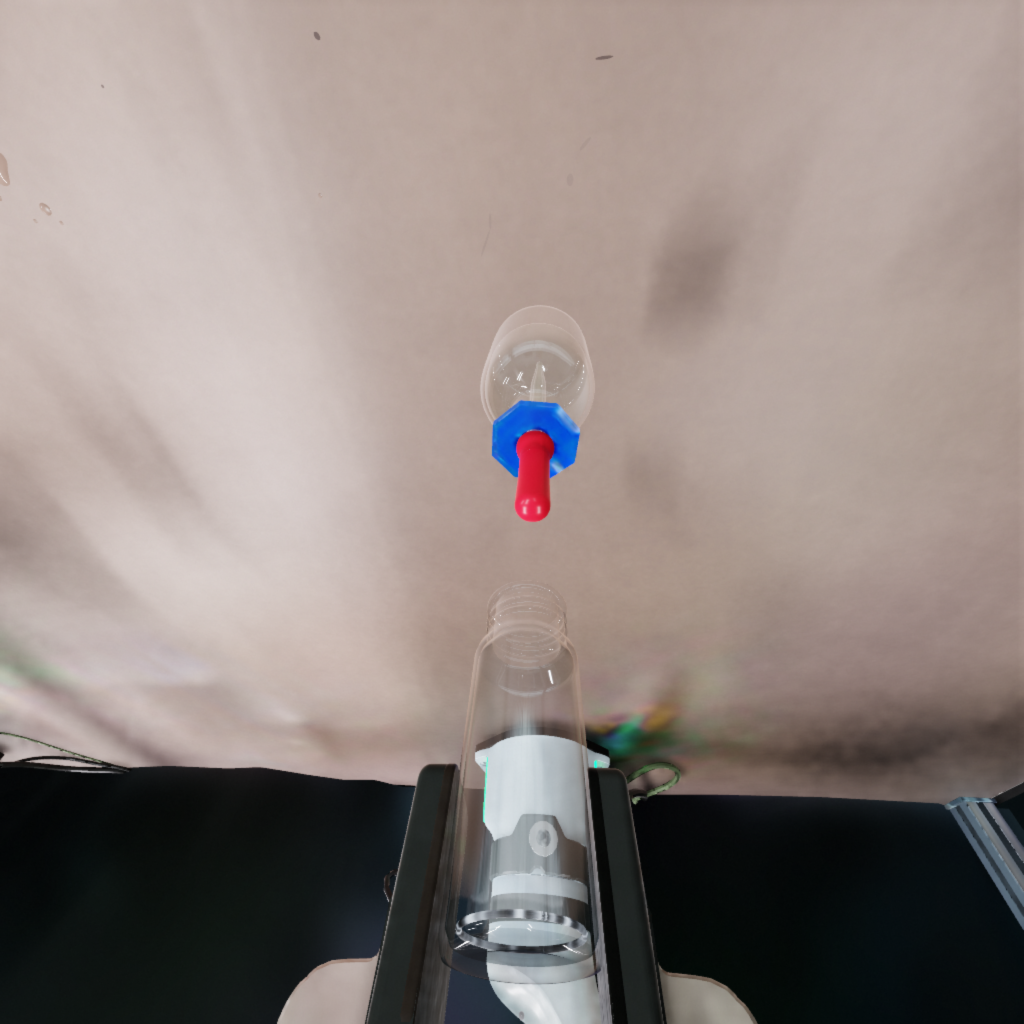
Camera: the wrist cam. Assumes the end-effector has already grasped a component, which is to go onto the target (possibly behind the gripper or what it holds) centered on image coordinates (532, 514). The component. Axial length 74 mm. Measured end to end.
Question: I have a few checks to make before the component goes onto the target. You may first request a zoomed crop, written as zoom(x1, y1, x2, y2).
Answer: zoom(420, 460, 690, 730)
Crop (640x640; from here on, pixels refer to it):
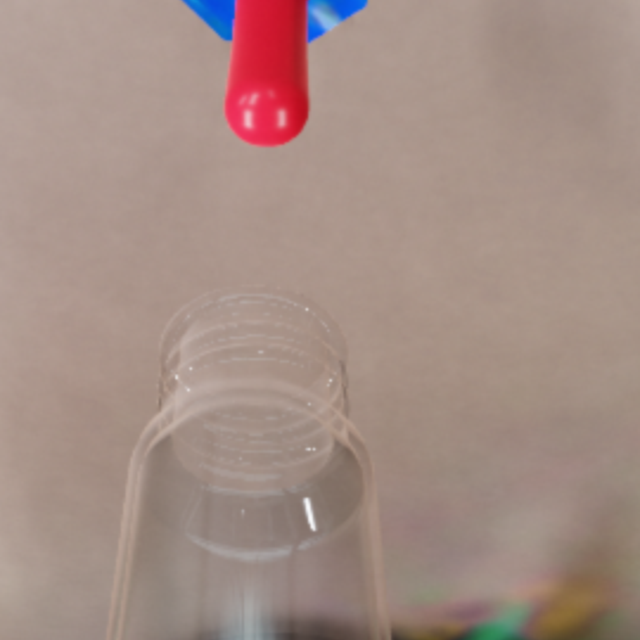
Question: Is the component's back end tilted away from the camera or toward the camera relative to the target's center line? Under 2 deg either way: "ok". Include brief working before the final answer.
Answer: If it were straight, the component would be seen about 53° from end-on
It's seen about 47° from end-on
Its back end leans 53 - 47 = 6° toward the camera, so its leading end points away from the camera
Answer: toward
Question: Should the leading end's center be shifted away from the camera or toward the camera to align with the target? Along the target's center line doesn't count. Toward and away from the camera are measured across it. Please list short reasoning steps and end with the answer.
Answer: Leading end at (253,350), target at (265,130)
Gap along the axis ≈ 34.4 mm
Pushed straight on, it lands at (263,161)
Its miss has a component of 31.2 px away from the camera
Scale that way ≈ 5.04 px/mm
Offset = 31.2 / 5.04 = 6.2 mm
Answer: toward
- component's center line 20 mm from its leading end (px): (251,488)
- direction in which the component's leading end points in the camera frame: [0.04, -0.56, 0.83]
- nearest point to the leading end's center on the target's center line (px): (256,318)
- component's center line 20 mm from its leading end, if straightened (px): (246,499)
